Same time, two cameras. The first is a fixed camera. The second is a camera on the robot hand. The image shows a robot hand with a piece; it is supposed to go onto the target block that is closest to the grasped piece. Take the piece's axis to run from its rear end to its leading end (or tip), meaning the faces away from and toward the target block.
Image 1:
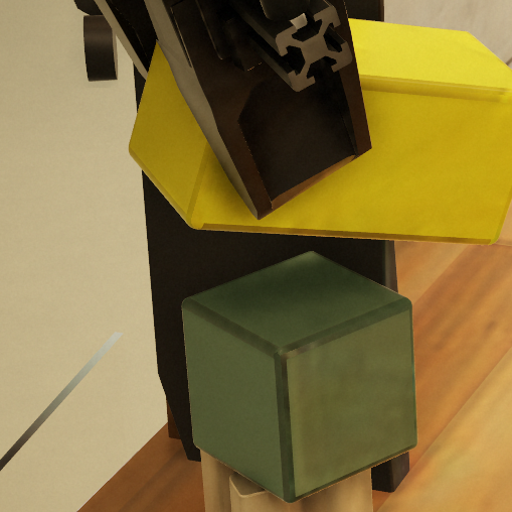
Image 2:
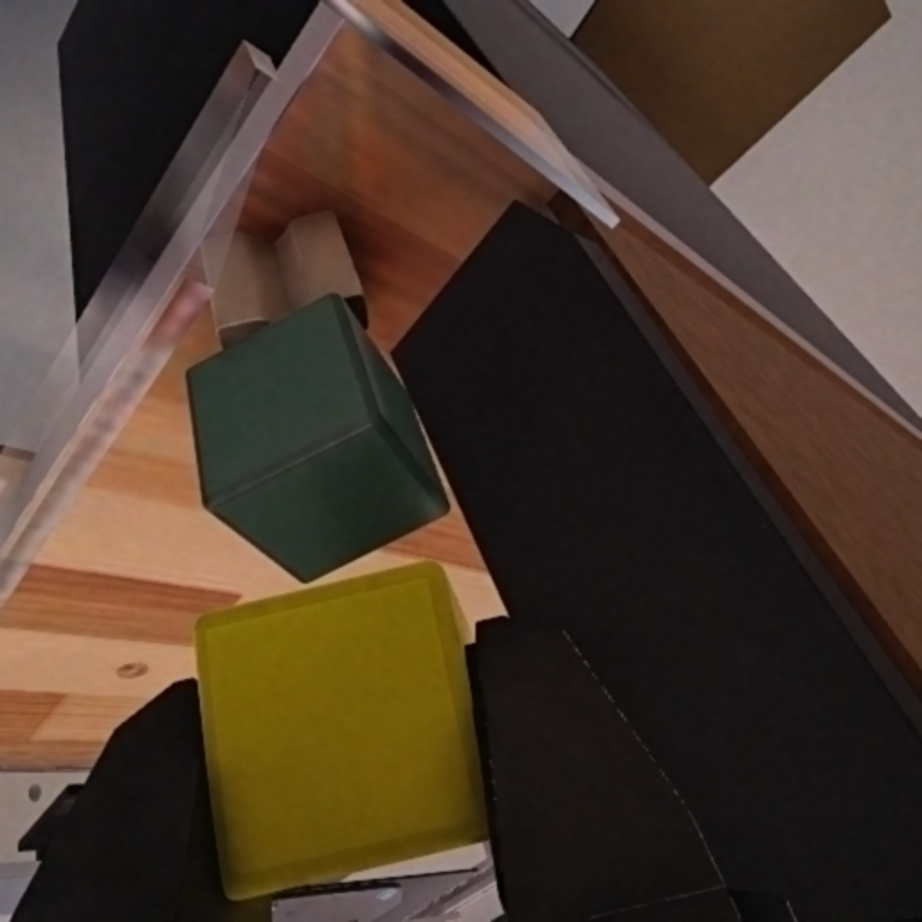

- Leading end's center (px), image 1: (313, 202)
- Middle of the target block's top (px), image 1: (296, 297)
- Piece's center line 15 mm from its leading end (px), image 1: (337, 123)
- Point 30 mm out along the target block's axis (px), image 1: (285, 136)
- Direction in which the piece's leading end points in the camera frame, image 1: [-0.29, 0.88, 0.38]
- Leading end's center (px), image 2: (364, 622)
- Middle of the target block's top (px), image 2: (337, 512)
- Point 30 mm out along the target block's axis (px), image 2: (385, 690)
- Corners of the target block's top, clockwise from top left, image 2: (197, 510), (380, 416), (455, 514), (302, 590)
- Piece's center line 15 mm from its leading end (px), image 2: (383, 729)
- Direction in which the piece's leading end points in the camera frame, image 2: [-0.22, -0.91, 0.34]
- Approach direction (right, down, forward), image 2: [-0.30, -0.74, 0.60]
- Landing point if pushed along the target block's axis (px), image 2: (339, 528)
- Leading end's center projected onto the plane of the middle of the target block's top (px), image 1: (319, 294)
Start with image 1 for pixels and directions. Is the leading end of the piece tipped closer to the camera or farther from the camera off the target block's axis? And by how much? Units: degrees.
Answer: 1° closer
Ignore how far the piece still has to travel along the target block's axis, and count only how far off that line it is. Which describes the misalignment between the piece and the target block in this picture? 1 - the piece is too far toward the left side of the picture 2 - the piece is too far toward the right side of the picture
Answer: 2
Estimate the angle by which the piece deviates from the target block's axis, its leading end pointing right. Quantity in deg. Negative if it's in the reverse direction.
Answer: -19
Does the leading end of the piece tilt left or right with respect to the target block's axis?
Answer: Left
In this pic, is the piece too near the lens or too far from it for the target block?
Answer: Too far
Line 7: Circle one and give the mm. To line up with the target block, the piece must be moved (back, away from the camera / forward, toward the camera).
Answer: Forward, toward the camera, 0.8 mm
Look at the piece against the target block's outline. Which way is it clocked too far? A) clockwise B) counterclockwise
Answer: A
